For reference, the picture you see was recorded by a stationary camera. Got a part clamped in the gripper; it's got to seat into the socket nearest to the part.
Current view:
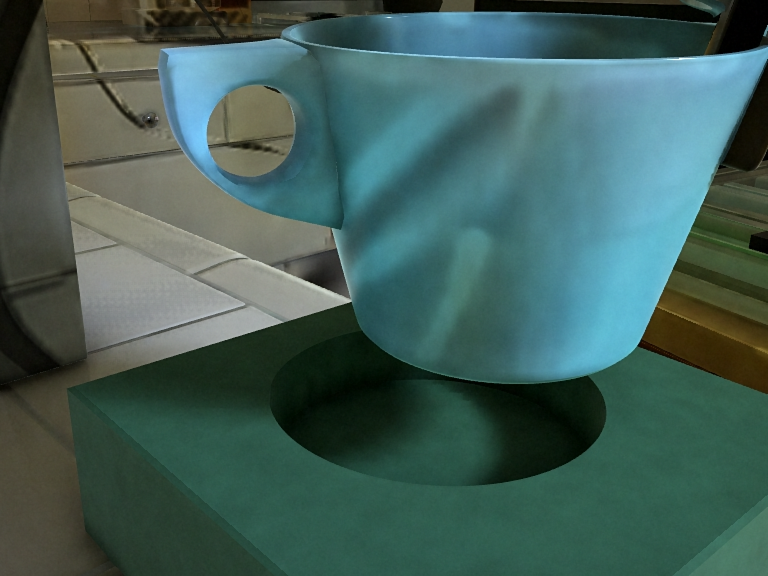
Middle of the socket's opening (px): [436, 390]
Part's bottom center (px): [496, 318]
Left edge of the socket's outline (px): [273, 378]
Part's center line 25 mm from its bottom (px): [502, 218]
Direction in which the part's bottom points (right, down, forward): [-0.01, 0.92, 0.39]
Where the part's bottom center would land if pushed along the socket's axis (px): [491, 375]
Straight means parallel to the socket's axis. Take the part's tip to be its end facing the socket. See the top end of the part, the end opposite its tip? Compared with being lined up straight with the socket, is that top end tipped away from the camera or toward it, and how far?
Toward the camera, 2 degrees.
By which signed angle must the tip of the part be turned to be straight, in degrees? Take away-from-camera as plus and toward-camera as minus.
-2°
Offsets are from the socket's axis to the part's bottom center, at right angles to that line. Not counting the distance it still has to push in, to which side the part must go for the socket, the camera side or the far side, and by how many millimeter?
To the camera side, 9.8 mm.
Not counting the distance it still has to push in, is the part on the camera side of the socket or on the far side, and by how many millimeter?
On the far side, 9.8 mm.
